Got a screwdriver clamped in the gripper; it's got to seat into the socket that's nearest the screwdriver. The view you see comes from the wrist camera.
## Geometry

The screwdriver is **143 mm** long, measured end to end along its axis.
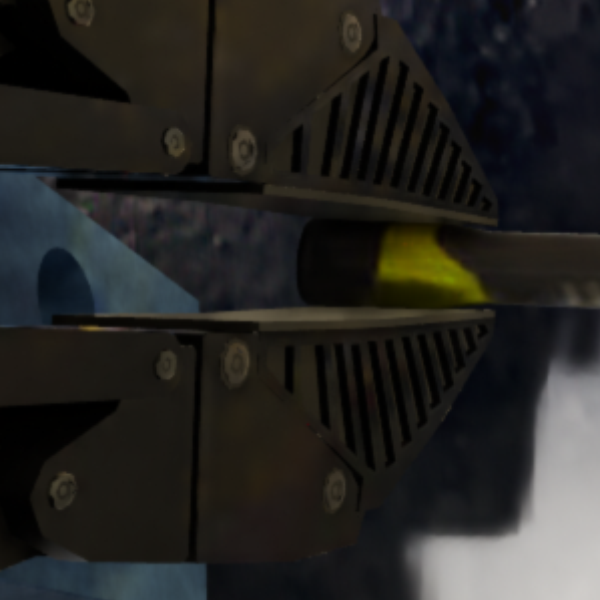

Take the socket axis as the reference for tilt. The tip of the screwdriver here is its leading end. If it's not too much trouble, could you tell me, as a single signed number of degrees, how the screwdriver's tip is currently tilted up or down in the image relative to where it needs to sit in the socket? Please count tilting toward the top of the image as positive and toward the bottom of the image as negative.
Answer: +12°
